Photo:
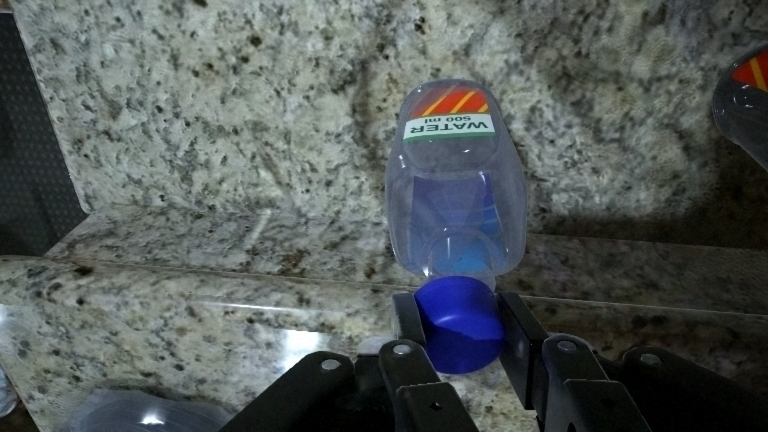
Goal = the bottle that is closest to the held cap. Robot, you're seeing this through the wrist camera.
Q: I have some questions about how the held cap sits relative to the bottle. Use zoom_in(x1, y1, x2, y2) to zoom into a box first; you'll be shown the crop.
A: zoom_in(370, 230, 530, 390)
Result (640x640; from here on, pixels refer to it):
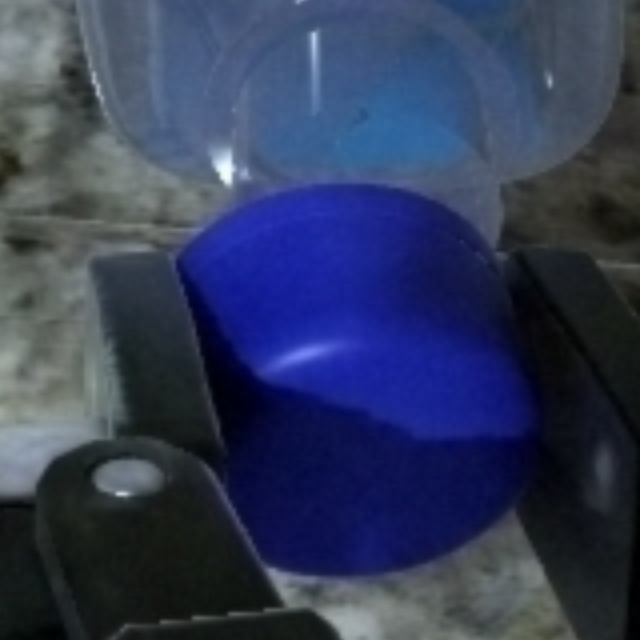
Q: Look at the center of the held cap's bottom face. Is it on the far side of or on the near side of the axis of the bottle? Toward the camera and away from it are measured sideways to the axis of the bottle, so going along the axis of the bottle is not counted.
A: Near side
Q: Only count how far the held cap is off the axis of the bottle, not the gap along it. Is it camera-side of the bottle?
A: Yes.
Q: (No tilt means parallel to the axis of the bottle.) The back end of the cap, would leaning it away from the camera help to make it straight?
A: No
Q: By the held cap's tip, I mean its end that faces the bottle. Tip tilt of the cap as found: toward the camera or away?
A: As found, the tip is tilted 3° toward the camera.
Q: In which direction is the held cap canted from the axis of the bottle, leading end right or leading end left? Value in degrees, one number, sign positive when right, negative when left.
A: -7
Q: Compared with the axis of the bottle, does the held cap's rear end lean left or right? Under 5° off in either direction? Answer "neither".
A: Right
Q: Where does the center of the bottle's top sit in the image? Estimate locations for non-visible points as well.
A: [365, 216]
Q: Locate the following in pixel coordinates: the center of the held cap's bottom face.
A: [327, 311]
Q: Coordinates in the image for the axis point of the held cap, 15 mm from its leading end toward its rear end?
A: [355, 444]
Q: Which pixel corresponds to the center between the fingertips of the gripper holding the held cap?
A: [328, 353]
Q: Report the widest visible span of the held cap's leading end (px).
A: 354 px
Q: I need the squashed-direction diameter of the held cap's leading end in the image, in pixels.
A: 250 px
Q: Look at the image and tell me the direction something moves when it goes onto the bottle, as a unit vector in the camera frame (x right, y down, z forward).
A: [0.10, -0.52, 0.85]
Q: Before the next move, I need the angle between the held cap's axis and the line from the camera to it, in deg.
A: 46°
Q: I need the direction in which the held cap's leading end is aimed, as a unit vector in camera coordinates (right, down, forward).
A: [-0.03, -0.56, 0.83]
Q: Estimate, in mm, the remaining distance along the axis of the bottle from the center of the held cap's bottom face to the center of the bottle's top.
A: 15 mm
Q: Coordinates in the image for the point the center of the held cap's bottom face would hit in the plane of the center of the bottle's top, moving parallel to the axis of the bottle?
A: [324, 201]
